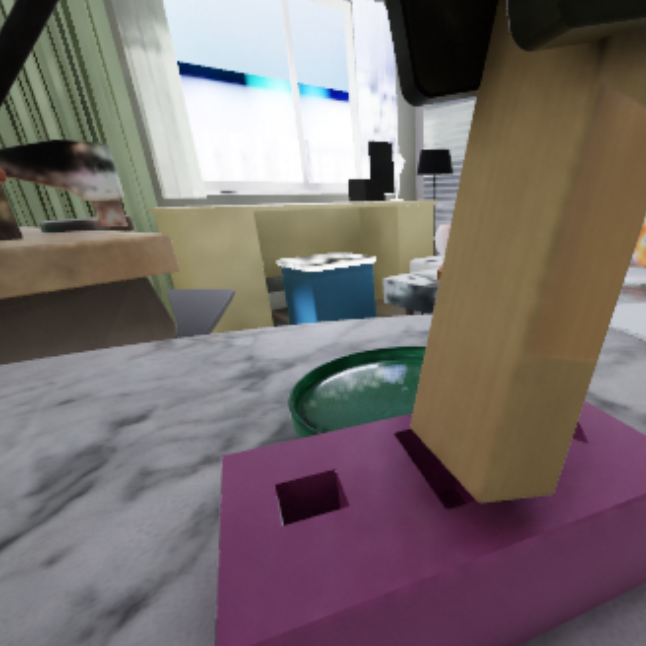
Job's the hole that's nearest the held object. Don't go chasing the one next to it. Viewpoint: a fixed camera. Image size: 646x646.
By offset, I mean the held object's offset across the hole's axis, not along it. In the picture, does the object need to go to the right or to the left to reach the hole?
It needs to go to the left.
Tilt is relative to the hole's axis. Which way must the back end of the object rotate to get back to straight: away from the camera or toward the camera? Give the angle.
Toward the camera, 10°
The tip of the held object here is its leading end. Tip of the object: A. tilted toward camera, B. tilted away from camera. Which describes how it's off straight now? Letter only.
A
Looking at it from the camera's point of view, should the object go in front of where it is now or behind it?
behind
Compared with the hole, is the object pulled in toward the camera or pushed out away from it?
Pulled in
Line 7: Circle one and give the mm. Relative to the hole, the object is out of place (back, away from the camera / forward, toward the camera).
Forward, toward the camera, 8 mm
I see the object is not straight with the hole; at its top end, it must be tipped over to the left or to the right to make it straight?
It must be tipped to the left.
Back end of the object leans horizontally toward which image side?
Right
